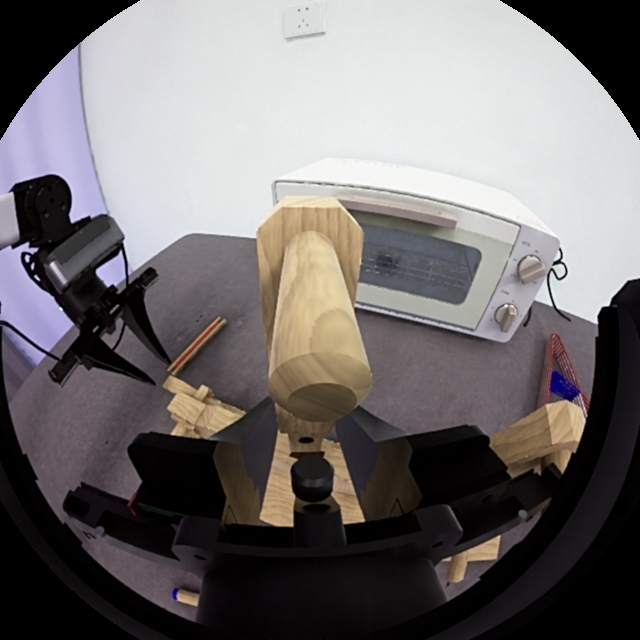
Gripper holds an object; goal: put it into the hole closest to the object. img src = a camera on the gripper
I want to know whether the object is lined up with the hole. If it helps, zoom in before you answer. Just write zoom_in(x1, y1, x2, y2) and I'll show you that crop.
zoom_in(270, 380, 380, 490)
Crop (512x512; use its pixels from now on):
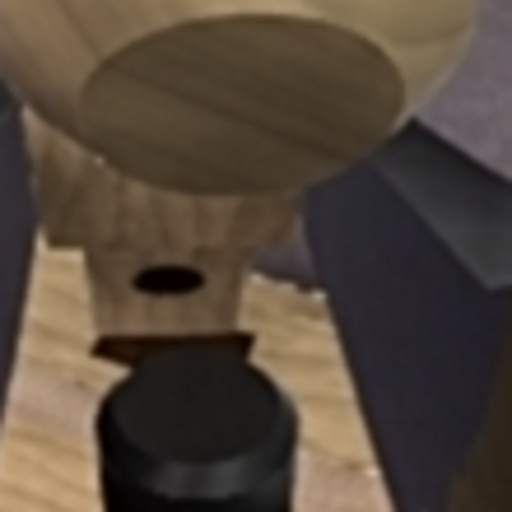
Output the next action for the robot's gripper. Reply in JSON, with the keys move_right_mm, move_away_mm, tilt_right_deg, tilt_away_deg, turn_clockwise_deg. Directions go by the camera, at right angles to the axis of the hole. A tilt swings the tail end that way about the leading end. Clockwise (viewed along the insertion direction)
{"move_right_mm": -0.4, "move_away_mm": -2.7, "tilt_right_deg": -5, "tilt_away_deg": -7, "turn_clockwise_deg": 22}
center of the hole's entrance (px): (172, 345)
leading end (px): (167, 306)
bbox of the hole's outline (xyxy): [90, 292, 254, 400]
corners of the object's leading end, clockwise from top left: (93, 278), (239, 275), (243, 334), (92, 337)
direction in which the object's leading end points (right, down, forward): [-0.05, 0.80, 0.60]
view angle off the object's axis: 25°
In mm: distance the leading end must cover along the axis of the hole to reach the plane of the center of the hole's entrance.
Hard to tell at this size: roughly 3 to 23 mm. A closer look would help.
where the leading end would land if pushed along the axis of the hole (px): (171, 329)
